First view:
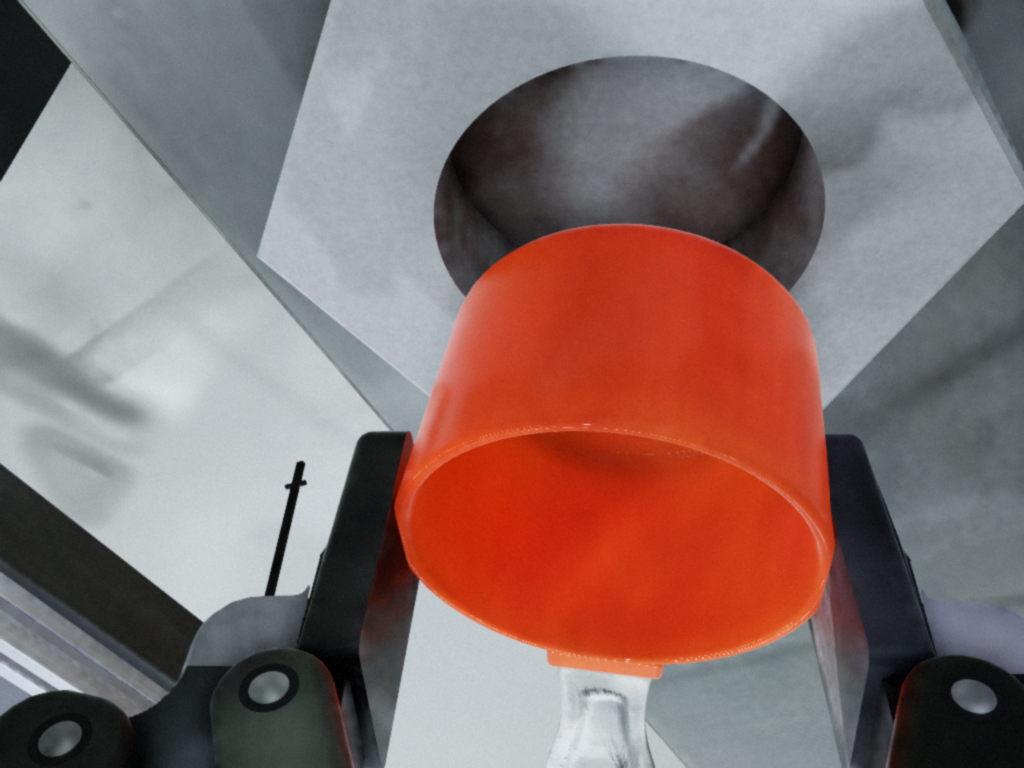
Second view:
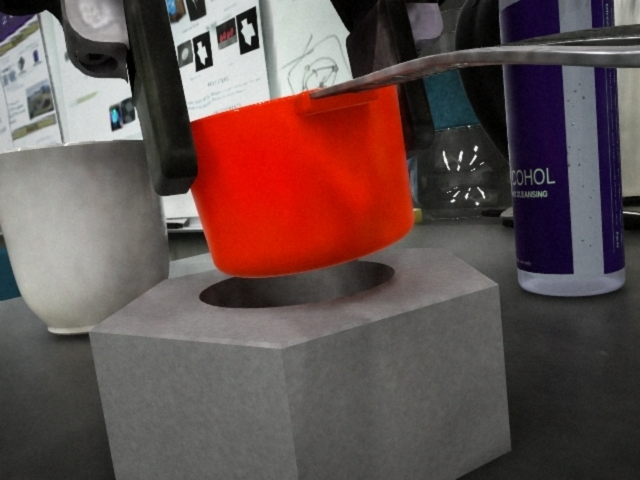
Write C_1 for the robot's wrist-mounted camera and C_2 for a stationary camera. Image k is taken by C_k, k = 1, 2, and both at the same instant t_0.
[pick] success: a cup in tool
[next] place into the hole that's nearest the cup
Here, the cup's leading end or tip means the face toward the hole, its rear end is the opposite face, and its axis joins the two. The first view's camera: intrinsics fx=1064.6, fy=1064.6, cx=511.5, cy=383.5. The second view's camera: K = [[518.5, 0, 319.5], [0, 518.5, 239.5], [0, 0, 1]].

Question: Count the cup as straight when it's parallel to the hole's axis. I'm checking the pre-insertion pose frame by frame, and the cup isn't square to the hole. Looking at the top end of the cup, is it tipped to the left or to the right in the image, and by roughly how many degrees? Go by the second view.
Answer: To the left, about 6°
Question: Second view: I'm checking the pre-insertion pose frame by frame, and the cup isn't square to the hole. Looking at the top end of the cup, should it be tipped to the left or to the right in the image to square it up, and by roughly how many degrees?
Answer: To the right, about 6°
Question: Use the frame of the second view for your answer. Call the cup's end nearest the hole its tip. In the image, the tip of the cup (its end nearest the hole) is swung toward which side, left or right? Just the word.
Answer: right
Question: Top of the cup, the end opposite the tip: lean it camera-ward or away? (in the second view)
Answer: Away
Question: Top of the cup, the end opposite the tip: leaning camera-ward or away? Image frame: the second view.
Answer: Camera-ward
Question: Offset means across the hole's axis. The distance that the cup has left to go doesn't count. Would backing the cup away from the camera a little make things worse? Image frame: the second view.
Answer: No
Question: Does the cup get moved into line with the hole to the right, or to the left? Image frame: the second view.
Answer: left
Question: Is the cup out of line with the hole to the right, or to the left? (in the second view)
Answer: right
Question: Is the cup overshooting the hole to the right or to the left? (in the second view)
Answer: right
